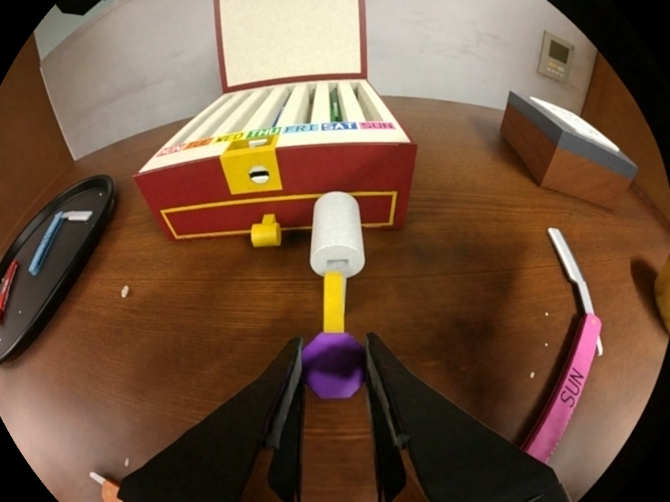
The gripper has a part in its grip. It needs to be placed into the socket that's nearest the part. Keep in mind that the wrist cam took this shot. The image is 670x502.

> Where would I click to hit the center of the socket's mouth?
(337, 263)
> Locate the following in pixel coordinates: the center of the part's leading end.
(333, 272)
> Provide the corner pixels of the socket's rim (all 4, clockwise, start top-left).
(325, 259), (348, 259), (348, 266), (326, 267)
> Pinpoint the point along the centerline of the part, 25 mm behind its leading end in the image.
(333, 328)
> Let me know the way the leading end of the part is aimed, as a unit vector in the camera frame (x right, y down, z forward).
[-0.01, -0.88, 0.47]
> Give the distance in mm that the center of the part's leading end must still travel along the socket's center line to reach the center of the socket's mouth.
5 mm
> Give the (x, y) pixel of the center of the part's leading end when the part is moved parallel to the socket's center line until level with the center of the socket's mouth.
(333, 263)
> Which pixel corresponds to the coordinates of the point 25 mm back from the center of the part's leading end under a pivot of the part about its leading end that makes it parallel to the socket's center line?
(333, 323)
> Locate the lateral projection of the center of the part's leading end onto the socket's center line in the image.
(337, 271)
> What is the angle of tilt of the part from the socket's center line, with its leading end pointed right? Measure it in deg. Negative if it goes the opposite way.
0
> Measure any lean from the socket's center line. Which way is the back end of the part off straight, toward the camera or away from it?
Away from the camera, by 13°.
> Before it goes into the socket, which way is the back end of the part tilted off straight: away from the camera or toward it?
The back end is tilted 13° away from the camera.
